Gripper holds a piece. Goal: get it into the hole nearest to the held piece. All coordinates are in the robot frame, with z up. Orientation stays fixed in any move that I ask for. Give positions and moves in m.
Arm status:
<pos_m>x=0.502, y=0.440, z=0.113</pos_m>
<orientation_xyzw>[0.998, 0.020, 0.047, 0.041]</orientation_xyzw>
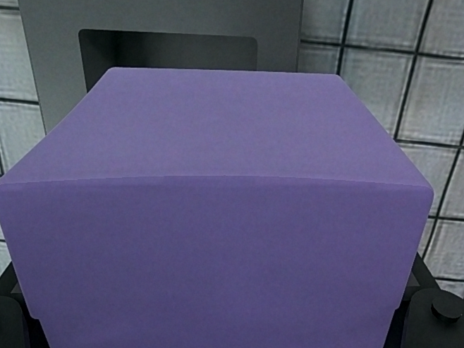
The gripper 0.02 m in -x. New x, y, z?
x=0.482, y=0.440, z=0.113
